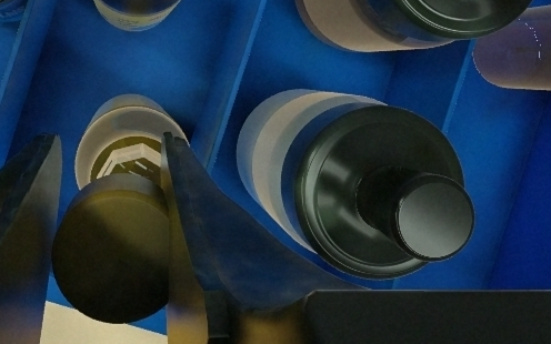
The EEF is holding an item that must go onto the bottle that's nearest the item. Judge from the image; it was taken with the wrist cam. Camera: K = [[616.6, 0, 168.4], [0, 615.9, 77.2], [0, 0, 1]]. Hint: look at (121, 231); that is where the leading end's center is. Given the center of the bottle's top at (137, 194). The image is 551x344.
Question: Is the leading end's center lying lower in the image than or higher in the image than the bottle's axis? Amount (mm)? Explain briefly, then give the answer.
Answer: Leading end at (121, 231), bottle at (137, 194)
Gap along the axis ≈ 9.8 mm
Pushed straight on, it lands at (121, 221)
Its miss has a component of 26.6 px down in the image
Scale that way ≈ 4.09 px/mm
Offset = 26.6 / 4.09 = 6.5 mm
Answer: 6.5 mm lower
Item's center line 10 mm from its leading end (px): (120, 245)
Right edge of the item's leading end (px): (181, 231)
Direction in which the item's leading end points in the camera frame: [-0.05, -0.03, 1.00]
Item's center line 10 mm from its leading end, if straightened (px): (121, 244)
